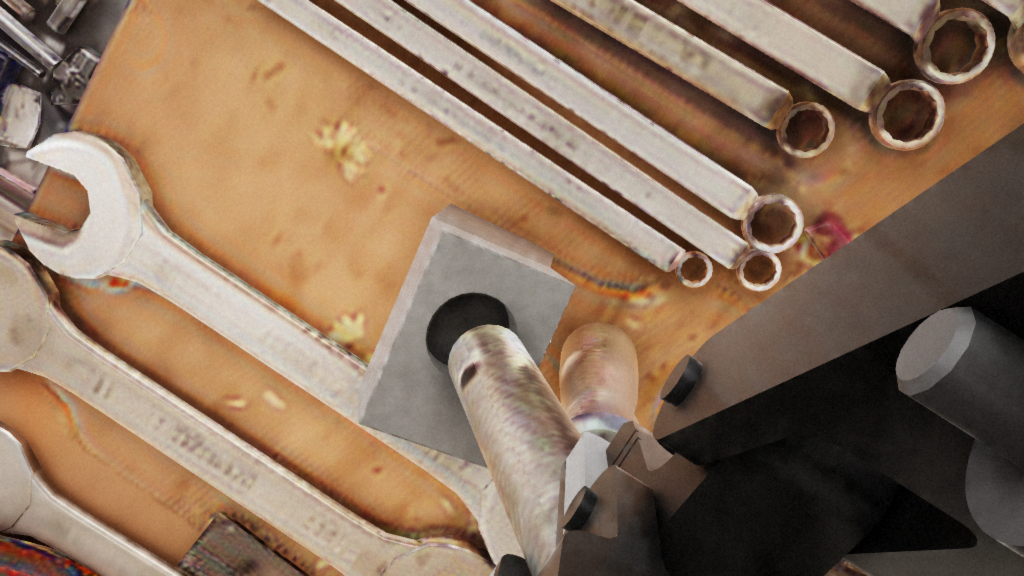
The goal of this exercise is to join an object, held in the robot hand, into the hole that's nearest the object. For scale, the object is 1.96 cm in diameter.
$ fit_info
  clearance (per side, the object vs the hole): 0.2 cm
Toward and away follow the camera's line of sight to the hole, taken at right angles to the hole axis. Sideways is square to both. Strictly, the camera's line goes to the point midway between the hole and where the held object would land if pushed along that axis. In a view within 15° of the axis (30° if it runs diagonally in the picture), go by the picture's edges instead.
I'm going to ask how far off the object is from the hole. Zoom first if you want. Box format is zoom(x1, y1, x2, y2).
zoom(310, 226, 660, 576)
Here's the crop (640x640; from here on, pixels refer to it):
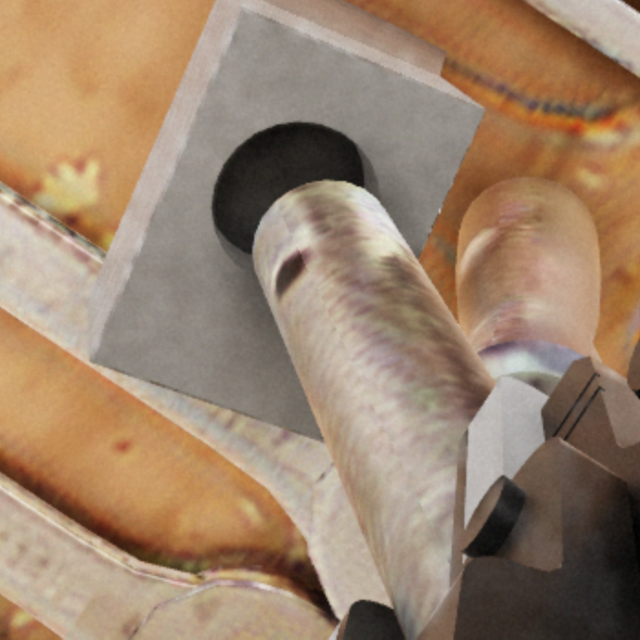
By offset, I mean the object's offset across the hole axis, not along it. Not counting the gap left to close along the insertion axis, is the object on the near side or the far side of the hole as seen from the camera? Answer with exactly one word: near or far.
far
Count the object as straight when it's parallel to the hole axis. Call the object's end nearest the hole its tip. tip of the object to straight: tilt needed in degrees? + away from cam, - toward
+6°
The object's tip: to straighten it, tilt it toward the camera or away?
Away, by 6°.
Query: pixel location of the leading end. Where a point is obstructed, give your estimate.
(324, 248)
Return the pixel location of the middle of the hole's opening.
(297, 205)
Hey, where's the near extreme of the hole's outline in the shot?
(256, 132)
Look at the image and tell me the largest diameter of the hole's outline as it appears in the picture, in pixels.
171 px
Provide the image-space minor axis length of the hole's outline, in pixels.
162 px
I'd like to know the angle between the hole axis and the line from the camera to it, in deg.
17°
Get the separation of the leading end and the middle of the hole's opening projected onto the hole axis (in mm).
5.2 mm
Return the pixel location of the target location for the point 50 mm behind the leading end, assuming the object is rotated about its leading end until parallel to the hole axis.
(402, 387)
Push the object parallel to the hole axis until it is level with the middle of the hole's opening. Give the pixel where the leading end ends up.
(317, 237)
